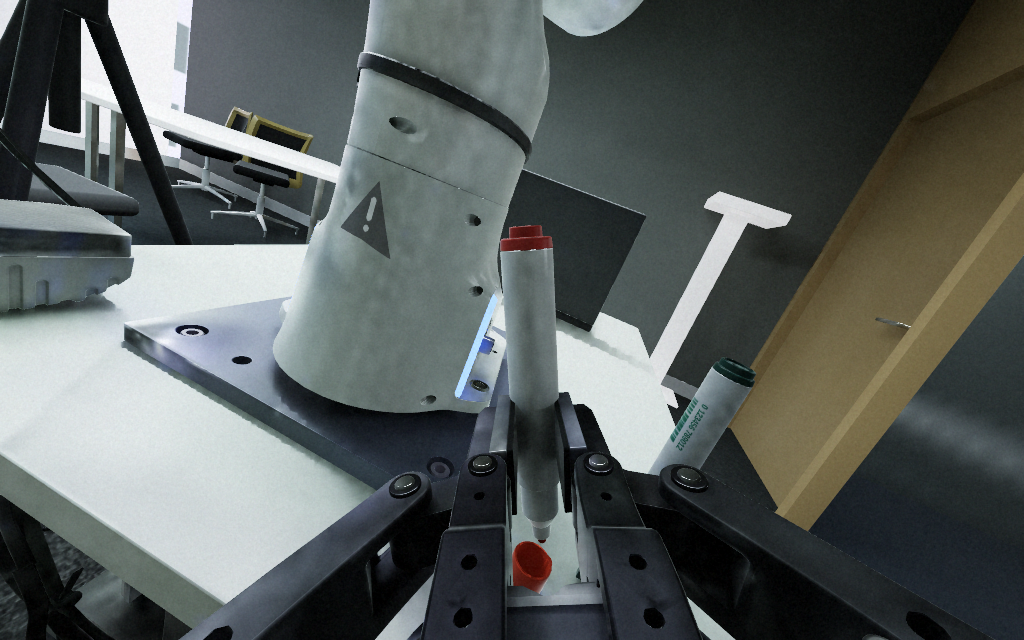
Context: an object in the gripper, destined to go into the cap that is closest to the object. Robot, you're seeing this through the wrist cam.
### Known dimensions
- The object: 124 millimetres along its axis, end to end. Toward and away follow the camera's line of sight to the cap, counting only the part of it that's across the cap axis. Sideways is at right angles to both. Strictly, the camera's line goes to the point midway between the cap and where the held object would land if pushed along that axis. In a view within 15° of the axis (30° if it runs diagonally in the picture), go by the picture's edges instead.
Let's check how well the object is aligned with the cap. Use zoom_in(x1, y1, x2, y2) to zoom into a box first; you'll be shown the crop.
zoom_in(480, 470, 610, 600)
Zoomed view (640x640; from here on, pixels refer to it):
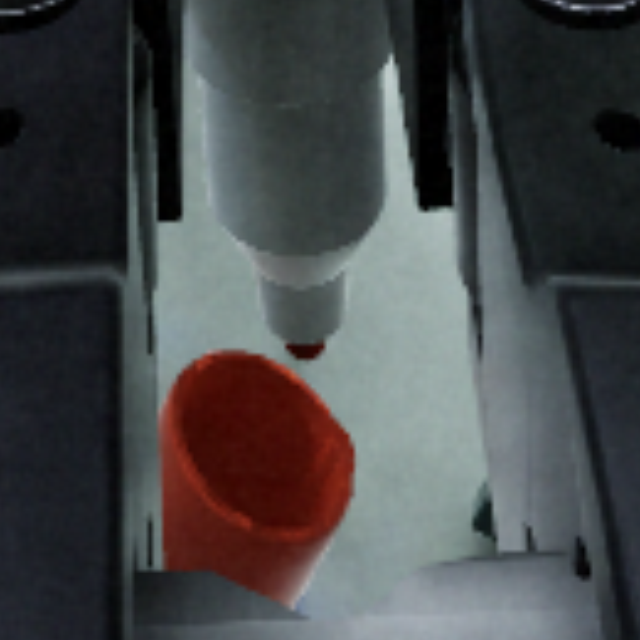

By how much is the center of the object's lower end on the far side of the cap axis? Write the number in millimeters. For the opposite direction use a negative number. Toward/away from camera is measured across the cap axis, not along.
0.0

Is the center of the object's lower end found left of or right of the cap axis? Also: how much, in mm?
Left, 0.1 mm
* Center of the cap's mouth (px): x=261, y=441
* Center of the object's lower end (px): x=305, y=352
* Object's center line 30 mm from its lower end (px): x=288, y=33
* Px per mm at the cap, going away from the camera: 9.7
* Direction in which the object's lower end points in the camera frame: [0.06, 0.97, 0.22]
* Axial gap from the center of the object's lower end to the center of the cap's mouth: 10.2 mm
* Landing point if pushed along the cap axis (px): x=260, y=440
